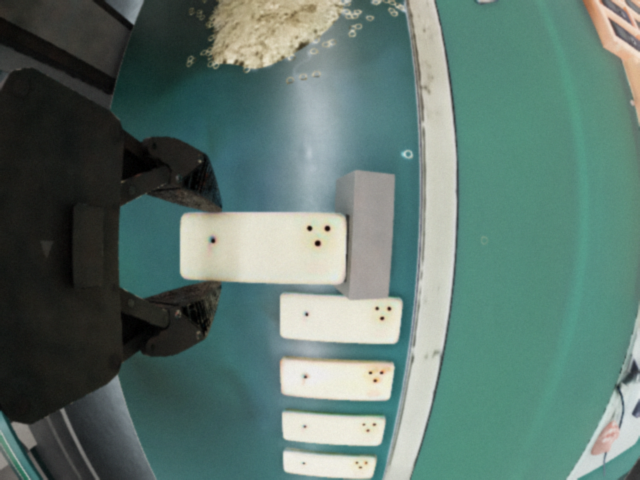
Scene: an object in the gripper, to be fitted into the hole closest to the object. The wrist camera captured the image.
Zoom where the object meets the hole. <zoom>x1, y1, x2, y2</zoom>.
<zoom>100, 120, 380, 400</zoom>
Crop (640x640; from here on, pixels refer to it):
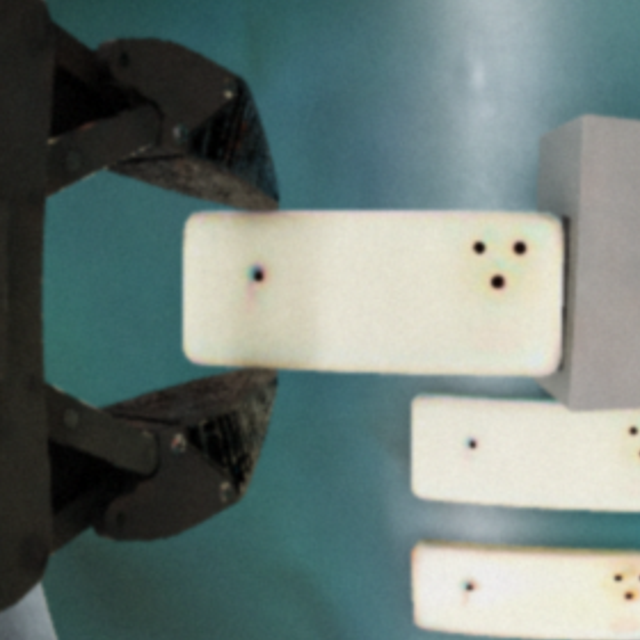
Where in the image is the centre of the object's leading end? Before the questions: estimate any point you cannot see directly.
(561, 294)
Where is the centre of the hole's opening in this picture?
(562, 294)
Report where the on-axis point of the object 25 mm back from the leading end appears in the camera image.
(480, 293)
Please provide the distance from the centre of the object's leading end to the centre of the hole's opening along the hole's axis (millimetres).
2.7
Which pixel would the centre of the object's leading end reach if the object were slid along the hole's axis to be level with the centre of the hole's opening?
(570, 294)
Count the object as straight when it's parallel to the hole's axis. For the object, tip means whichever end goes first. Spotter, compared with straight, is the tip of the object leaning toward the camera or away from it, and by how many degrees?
Toward the camera, 12°
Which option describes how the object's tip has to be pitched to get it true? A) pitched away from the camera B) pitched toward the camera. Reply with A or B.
A
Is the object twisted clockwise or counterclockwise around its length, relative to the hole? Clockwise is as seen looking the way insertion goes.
Counterclockwise
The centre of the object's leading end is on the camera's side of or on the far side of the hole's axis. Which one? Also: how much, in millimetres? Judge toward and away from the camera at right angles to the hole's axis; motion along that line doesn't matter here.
Can't tell exactly from this view: somewhere between 16.0 mm to the camera's side and 5.0 mm to the camera's side. A closer look or another angle would help.
